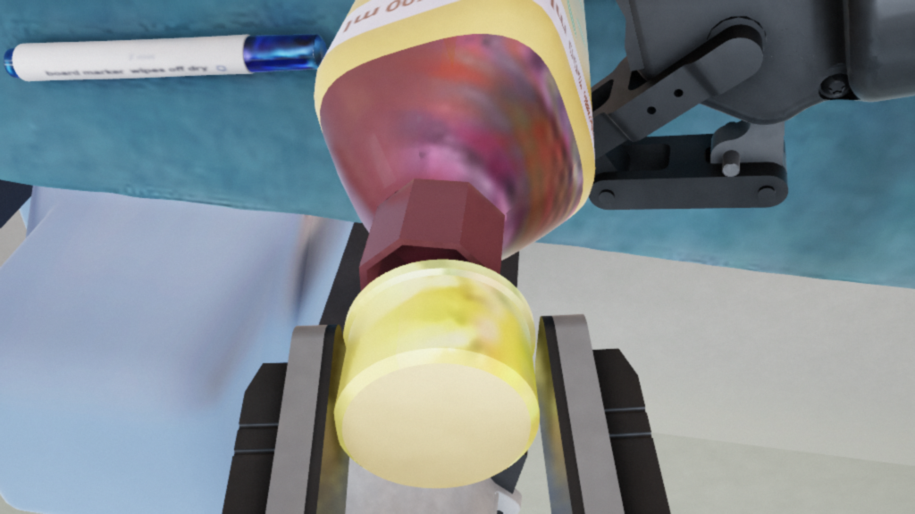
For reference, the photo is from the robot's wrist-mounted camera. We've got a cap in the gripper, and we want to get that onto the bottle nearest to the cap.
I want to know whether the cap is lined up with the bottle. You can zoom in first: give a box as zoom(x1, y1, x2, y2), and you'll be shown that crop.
zoom(240, 200, 540, 500)
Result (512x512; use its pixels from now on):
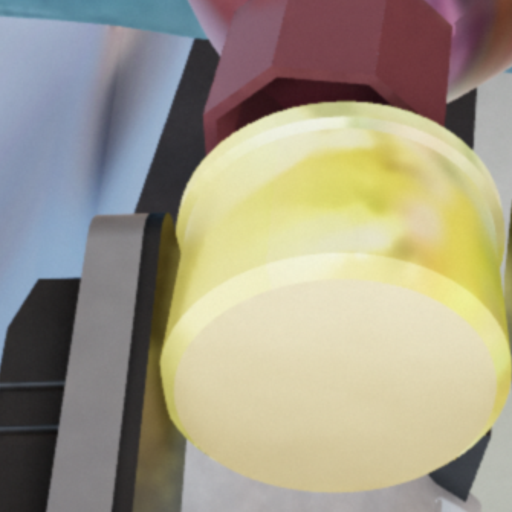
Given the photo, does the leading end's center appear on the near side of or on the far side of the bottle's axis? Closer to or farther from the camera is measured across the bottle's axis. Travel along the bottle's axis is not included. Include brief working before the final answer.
Leading end at x=341, y=228, bottle at x=322, y=162
Gap along the axis ≈ 9.9 mm
Pushed straight on, it lands at x=352, y=163
Its miss has a component of 4.8 px to the near side
Scale that way ≈ 6.66 px/mm
Offset = 4.8 / 6.66 = 0.7 mm
=> Near side
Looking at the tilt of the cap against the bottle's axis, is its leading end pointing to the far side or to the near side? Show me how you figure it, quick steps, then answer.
If it were straight, the cap would be seen about 46° from end-on
It's seen about 40° from end-on
Its rear end leans 46 - 40 = 6° to the near side, so its leading end points to the far side
=> Far side
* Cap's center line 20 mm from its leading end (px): x=341, y=372
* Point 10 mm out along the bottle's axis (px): x=310, y=228
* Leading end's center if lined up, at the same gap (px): x=310, y=227
